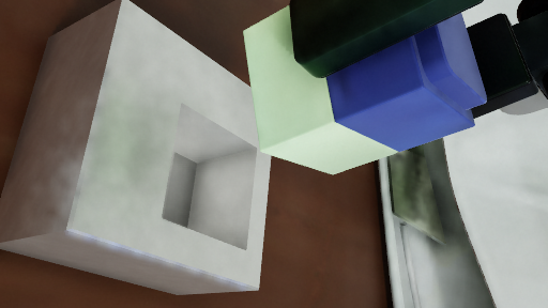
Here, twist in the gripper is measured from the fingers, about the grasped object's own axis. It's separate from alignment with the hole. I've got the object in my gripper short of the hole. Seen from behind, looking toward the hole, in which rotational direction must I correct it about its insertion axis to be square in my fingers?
Clockwise
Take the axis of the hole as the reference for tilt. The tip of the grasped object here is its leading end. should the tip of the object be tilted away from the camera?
yes
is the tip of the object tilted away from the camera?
no
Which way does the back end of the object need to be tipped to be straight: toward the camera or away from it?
The back end needs to be tipped toward the camera.
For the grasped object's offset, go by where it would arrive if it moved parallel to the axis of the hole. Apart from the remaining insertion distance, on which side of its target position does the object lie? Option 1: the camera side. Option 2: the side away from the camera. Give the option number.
2
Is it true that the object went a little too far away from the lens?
Yes
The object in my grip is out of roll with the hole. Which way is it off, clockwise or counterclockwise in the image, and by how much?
Counterclockwise, by 11°.
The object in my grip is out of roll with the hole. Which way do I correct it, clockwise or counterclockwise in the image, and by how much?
Clockwise, by 11°.
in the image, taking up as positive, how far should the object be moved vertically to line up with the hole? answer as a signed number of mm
-13.6 mm
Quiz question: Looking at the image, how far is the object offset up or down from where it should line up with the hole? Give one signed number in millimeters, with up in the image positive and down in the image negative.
+13.6 mm
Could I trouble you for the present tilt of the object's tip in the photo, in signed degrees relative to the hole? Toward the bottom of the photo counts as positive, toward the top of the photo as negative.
+7°
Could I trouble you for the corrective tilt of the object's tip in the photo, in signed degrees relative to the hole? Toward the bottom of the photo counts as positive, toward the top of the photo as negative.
-7°
